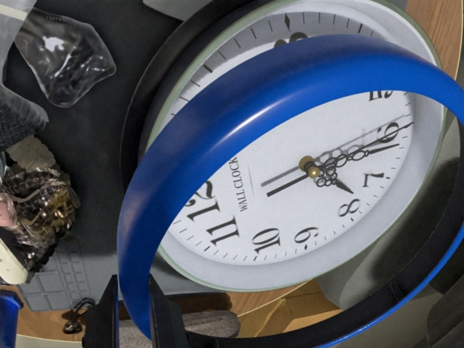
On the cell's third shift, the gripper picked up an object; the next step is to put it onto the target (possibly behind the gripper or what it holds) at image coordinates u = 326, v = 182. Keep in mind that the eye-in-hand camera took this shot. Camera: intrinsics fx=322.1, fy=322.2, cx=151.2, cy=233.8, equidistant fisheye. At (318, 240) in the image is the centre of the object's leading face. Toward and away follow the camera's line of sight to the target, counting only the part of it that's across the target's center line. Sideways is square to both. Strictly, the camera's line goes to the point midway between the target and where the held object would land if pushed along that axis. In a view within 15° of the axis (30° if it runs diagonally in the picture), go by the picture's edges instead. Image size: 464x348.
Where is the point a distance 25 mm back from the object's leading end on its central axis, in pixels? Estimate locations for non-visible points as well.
(335, 270)

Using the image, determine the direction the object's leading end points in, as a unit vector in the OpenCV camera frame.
[-0.07, -0.69, 0.72]

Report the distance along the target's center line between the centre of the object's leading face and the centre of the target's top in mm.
17.5 mm

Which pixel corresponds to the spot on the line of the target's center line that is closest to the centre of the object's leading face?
(341, 201)

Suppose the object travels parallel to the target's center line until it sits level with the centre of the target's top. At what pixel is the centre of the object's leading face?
(306, 220)

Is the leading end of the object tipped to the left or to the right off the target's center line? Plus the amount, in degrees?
right, 2°

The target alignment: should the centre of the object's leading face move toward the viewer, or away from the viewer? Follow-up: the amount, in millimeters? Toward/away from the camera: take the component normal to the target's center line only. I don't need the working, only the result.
toward, 19.3 mm

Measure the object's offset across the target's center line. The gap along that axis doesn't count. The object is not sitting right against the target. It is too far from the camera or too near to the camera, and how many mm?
Too far from the camera, by 19.3 mm.

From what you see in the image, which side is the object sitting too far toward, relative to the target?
The left

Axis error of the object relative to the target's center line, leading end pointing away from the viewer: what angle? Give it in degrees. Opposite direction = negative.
4

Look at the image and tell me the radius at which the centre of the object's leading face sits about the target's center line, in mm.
31.6 mm
